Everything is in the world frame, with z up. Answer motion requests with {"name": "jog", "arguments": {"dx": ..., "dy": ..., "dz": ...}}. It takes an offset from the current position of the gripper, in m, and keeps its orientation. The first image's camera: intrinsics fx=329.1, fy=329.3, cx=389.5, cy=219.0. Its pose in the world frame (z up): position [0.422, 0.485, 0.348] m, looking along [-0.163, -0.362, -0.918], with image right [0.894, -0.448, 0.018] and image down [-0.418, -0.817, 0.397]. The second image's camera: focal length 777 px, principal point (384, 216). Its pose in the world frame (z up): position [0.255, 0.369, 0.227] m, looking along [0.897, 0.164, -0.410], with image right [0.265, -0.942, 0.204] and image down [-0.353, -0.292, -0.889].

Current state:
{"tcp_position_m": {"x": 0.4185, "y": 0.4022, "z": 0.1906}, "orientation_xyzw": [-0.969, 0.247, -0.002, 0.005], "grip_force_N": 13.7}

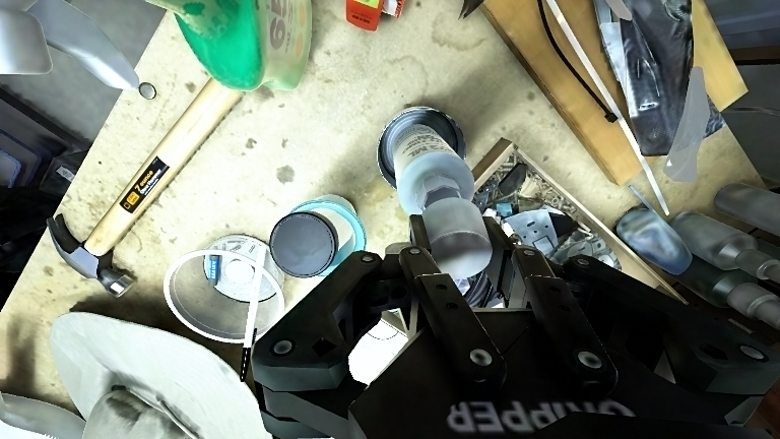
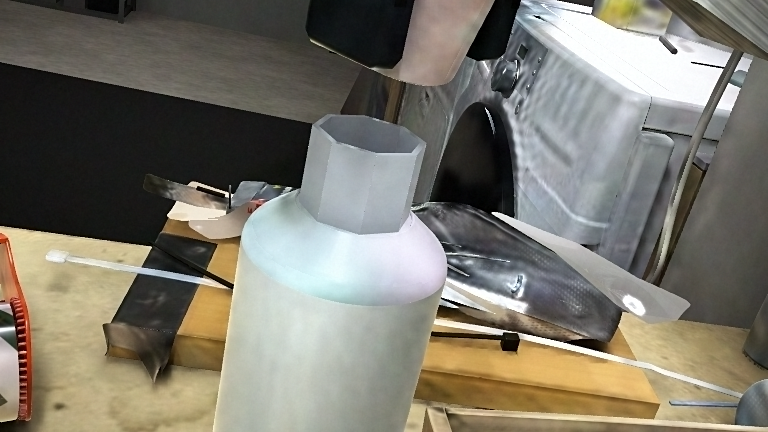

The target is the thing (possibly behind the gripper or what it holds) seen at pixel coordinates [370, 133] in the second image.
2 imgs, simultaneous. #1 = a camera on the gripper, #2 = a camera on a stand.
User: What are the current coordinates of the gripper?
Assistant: {"x": 0.4185, "y": 0.4022, "z": 0.1906}

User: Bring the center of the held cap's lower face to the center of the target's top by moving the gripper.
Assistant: {"name": "jog", "arguments": {"dx": 0.0005, "dy": 0.0000, "dz": -0.0214}}

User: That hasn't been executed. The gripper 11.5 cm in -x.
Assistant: {"name": "jog", "arguments": {"dx": -0.1150, "dy": 0.0000, "dz": 0.0000}}

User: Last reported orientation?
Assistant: [-0.969, 0.247, -0.002, 0.005]
